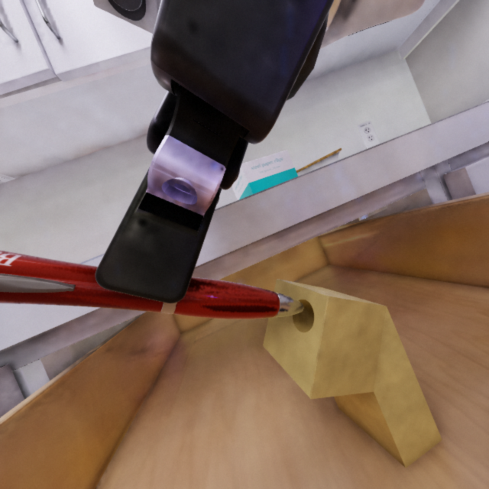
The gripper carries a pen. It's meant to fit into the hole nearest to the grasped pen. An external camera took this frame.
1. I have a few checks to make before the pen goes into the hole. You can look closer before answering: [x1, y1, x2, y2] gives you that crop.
[220, 270, 350, 400]
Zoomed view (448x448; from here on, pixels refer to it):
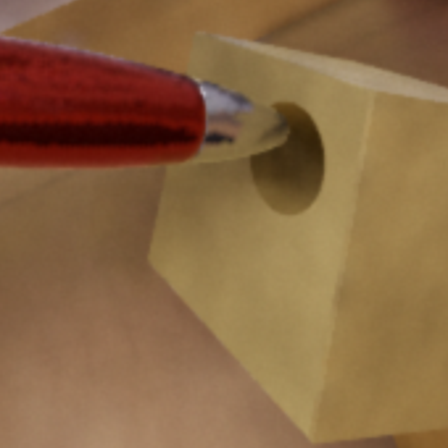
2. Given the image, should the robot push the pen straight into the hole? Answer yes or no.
No. Move the pen 3.3 mm down in the image. Then slide it straight in.
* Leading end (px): (280, 128)
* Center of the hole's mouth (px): (284, 156)
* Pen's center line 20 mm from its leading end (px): (146, 115)
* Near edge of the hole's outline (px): (325, 162)
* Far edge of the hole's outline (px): (249, 151)
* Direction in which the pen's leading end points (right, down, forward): [0.90, 0.22, 0.39]
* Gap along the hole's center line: 1.2 mm
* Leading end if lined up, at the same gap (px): (277, 155)
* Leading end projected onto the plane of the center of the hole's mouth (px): (287, 129)
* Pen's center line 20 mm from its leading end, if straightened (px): (146, 111)
